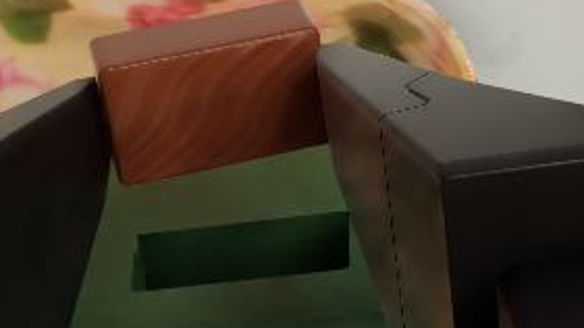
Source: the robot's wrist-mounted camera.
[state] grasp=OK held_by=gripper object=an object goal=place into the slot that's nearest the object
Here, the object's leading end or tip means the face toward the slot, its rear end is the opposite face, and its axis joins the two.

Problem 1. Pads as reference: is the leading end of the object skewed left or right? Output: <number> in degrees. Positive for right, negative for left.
0
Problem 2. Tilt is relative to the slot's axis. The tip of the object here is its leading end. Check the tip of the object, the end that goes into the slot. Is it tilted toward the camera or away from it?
Toward the camera
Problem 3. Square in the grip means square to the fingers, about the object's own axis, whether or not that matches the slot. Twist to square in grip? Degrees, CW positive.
+12°
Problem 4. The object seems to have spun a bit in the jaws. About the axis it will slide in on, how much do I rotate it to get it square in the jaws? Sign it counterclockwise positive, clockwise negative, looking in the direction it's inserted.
-12°
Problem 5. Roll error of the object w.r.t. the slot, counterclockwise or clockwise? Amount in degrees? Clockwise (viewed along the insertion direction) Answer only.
12 deg counterclockwise
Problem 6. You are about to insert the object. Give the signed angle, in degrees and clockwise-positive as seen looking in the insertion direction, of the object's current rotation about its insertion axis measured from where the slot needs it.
-12°
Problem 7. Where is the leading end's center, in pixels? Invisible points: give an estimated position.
[223, 156]
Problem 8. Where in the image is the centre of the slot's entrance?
[240, 250]
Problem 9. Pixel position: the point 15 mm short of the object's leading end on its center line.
[208, 66]
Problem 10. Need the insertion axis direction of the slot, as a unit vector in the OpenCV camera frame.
[0.15, 0.94, 0.30]
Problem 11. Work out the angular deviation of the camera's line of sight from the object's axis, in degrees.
67
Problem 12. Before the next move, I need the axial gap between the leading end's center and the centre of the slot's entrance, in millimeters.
17.6
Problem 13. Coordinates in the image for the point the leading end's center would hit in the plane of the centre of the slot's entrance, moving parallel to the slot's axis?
[240, 251]
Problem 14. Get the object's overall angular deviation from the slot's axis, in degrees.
5
